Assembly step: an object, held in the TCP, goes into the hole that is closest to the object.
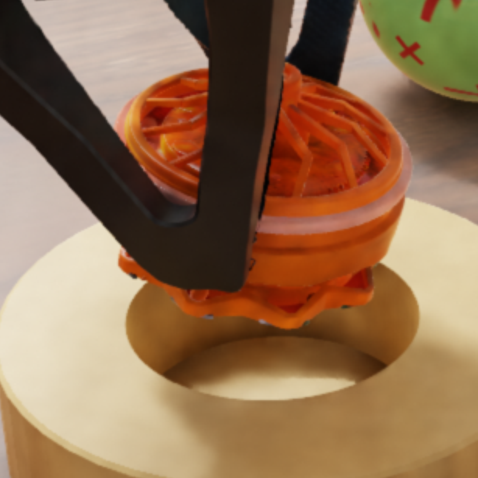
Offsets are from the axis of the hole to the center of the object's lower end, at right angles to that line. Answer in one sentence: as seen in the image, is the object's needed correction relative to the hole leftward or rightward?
Its needed correction is rightward.
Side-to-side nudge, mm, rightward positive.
3.8 mm
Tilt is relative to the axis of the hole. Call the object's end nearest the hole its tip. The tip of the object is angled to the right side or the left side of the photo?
It is angled to the left side.
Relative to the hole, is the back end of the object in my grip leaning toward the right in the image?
Yes
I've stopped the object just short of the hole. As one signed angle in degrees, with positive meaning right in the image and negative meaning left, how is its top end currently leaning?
10°
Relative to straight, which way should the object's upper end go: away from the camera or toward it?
Its upper end should go away from the camera.
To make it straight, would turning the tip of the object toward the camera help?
Yes
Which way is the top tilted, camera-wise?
Toward the camera.
